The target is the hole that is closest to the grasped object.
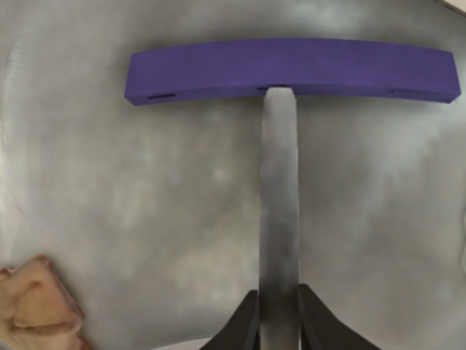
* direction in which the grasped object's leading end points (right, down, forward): [0.01, -0.98, -0.19]
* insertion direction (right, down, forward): [-0.02, -1.00, 0.06]
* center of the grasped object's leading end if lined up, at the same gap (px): x=273, y=91
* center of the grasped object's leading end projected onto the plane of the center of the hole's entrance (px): x=279, y=84
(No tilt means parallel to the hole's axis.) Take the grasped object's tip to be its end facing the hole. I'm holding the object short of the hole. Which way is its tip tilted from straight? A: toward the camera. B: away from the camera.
A
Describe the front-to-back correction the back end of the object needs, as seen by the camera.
Leaning toward the camera
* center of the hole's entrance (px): x=273, y=88
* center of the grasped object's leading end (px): x=279, y=87
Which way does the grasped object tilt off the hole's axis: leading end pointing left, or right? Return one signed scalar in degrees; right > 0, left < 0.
1
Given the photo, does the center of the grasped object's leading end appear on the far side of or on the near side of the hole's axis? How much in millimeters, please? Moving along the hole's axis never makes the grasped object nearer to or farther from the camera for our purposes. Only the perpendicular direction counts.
near side, 3.3 mm
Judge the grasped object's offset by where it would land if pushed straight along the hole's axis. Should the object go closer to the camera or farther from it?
Farther
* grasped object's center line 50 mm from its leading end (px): x=279, y=231
